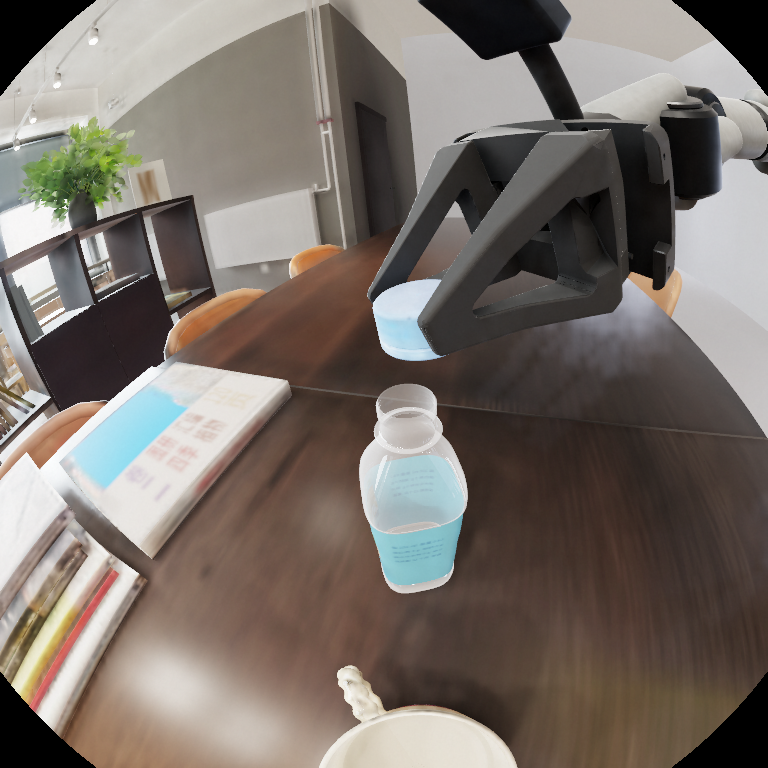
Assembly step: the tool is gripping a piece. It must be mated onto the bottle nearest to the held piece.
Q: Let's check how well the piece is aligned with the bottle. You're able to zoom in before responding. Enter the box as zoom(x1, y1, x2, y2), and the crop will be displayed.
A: zoom(280, 240, 550, 510)
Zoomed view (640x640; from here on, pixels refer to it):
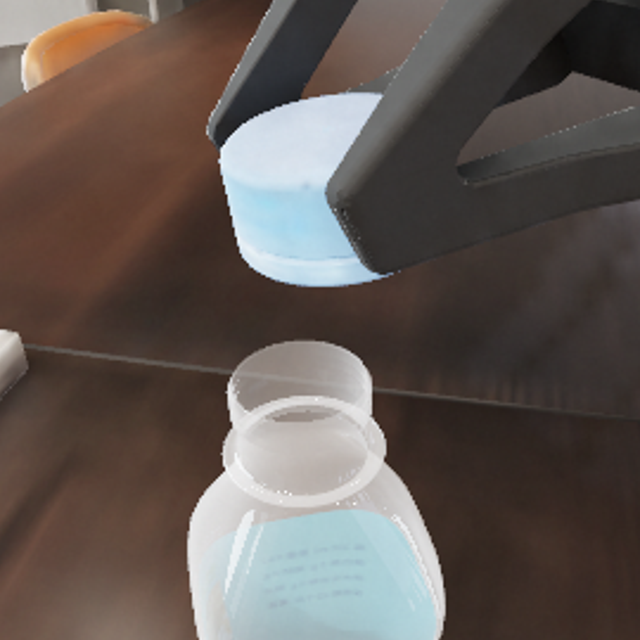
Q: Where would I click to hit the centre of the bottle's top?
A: (299, 381)
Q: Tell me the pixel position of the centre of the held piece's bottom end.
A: (343, 228)
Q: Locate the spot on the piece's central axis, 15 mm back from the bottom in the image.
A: (327, 134)
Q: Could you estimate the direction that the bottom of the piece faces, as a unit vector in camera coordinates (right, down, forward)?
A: [0.20, 0.78, 0.59]
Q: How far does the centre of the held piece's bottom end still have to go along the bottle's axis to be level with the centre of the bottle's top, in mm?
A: 36.9 mm
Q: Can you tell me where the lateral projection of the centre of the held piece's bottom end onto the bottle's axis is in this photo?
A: (284, 196)
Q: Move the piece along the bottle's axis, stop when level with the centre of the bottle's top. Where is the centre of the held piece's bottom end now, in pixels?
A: (349, 424)
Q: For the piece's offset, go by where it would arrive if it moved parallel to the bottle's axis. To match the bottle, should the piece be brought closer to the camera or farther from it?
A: Farther
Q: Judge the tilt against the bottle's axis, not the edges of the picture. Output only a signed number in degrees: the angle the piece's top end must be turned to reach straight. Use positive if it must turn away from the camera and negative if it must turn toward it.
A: 3
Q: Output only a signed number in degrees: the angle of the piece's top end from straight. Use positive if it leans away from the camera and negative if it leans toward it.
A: -3
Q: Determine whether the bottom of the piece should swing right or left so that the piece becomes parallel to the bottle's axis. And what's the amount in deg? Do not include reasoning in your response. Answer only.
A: left, 6 deg
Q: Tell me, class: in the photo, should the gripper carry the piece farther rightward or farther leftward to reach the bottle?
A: It should carry it farther leftward.
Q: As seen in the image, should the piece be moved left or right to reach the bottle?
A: Left
